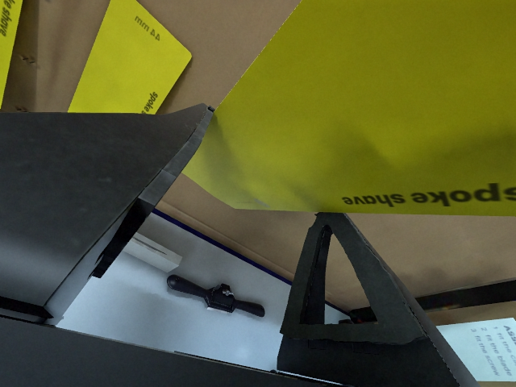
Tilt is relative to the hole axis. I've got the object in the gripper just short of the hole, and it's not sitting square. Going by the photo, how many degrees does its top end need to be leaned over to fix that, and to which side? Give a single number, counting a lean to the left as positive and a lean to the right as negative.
-7°

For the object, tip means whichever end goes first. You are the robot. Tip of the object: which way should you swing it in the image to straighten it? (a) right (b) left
b

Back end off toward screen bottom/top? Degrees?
Toward screen bottom, 32°
